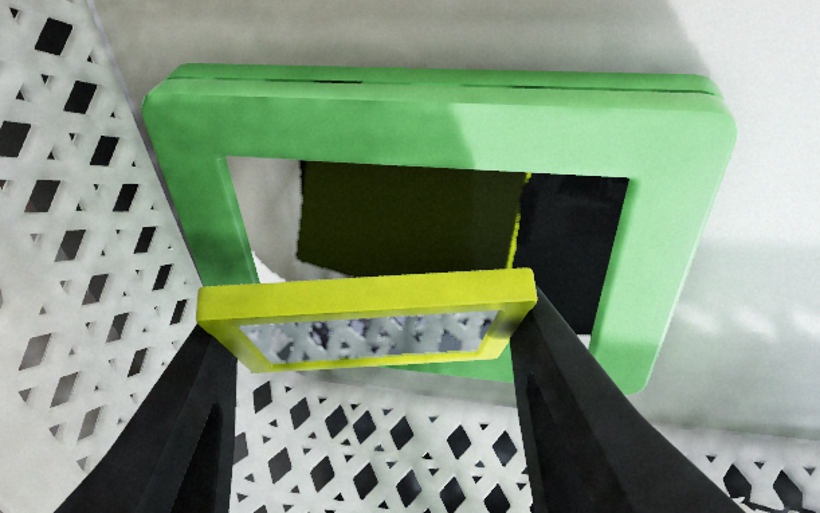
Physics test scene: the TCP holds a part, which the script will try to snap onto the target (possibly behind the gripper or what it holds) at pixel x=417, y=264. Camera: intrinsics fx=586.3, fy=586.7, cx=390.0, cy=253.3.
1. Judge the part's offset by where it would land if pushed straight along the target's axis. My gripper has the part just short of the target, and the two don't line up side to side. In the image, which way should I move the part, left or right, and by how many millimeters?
Right, 7 mm
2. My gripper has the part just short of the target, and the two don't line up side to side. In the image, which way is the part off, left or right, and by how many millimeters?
Left, 7 mm
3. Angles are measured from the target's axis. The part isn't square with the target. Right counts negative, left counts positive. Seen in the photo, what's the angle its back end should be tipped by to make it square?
17.5°
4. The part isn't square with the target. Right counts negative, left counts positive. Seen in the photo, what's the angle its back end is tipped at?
-17.5°
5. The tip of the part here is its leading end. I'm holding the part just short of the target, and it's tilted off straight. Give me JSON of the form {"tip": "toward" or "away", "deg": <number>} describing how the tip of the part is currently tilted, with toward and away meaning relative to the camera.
{"tip": "toward", "deg": 24.2}
